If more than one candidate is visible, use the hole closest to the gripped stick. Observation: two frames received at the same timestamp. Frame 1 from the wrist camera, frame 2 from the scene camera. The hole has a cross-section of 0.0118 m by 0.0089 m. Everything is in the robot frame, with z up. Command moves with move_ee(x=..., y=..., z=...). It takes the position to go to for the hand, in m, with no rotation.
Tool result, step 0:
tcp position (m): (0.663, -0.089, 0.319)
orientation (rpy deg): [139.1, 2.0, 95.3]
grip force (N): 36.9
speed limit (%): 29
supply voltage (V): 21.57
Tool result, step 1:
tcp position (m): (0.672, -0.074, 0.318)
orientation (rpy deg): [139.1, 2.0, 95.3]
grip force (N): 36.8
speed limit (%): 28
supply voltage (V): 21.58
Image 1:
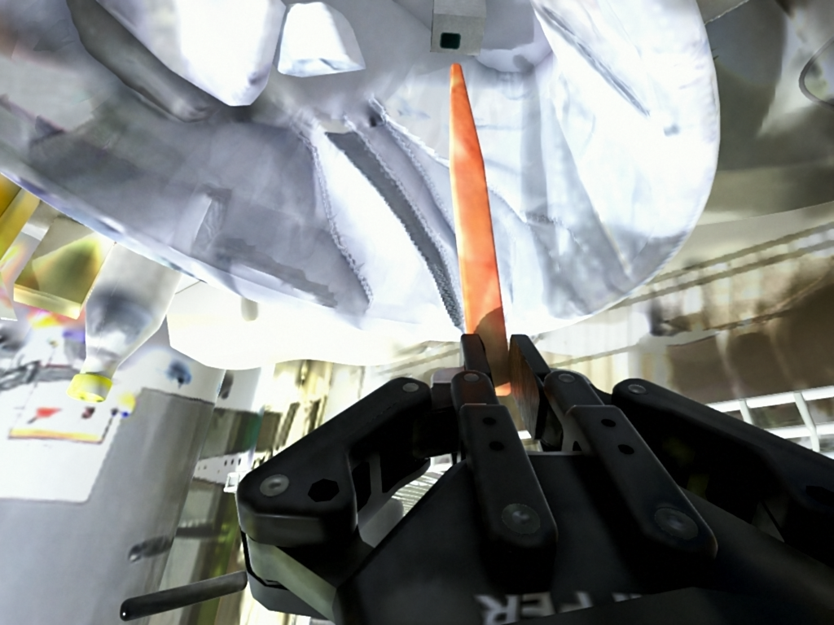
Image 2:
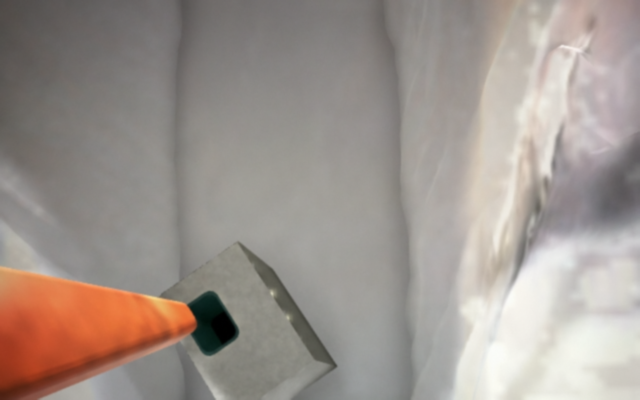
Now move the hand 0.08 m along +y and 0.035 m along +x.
move_ee(x=0.707, y=0.006, z=0.318)

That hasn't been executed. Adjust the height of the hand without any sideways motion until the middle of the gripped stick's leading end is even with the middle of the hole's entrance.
move_ee(x=0.672, y=-0.074, z=0.286)
